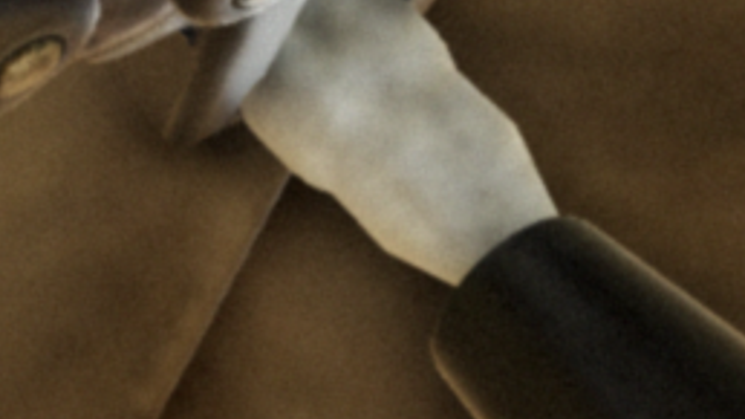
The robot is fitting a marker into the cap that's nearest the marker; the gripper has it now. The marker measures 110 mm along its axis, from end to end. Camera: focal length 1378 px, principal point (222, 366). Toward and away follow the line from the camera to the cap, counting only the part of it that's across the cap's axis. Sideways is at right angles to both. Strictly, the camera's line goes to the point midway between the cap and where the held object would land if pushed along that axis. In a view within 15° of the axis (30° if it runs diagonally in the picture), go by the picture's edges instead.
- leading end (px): (526, 265)
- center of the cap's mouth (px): (513, 297)
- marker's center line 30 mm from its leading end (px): (312, 51)
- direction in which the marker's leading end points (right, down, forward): [0.52, 0.67, -0.53]
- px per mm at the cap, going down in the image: 13.7
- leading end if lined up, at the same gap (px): (486, 271)
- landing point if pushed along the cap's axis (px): (553, 291)
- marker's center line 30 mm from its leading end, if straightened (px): (308, 57)
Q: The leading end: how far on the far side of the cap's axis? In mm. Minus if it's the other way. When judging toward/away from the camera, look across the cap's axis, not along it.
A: 4.0
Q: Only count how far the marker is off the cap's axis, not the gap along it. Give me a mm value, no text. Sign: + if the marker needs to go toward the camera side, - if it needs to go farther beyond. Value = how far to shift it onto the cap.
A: 4.0
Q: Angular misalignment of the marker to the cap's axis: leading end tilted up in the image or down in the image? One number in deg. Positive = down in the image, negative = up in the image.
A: 1
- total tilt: 1°
